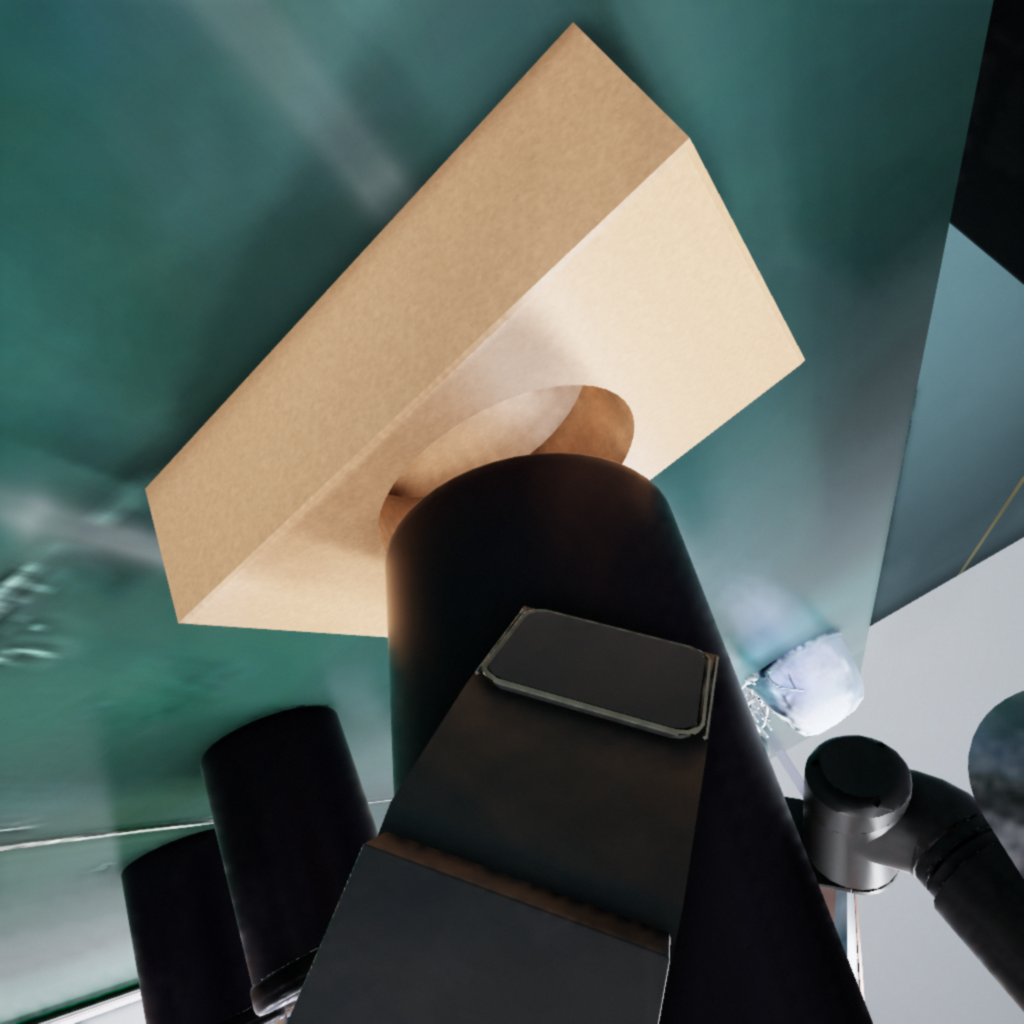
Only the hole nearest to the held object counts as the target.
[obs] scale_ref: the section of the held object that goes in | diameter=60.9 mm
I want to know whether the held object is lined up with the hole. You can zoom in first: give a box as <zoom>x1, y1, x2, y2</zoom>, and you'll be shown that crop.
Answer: <zoom>200, 330, 770, 900</zoom>
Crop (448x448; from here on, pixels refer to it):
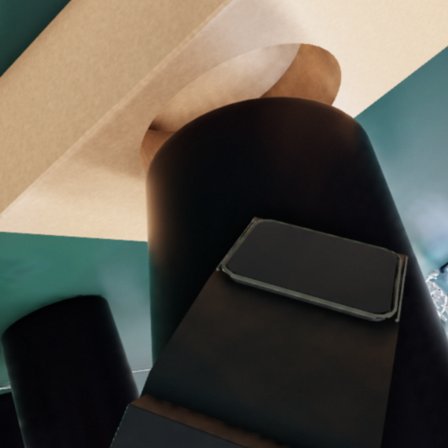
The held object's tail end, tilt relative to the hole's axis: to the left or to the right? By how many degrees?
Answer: 13° left
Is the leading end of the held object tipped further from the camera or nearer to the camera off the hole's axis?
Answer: Further
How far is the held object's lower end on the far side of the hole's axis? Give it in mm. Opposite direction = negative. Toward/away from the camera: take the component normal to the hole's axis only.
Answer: -1
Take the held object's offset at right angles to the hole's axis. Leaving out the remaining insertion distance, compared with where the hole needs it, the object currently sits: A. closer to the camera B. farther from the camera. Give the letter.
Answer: A
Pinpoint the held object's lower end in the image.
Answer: (260, 177)
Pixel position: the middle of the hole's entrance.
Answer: (245, 124)
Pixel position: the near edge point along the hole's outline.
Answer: (215, 66)
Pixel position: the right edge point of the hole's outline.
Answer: (341, 71)
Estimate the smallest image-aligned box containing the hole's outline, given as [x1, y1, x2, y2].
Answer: [139, 43, 340, 187]
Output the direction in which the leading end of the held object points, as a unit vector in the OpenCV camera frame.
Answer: [-0.15, -0.75, 0.65]
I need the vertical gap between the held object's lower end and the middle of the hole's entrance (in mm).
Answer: 17
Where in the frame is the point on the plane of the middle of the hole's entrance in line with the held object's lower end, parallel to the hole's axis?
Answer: (233, 127)
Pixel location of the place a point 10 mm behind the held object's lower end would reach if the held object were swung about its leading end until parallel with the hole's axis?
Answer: (277, 208)
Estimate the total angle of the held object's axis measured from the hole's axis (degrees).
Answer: 19
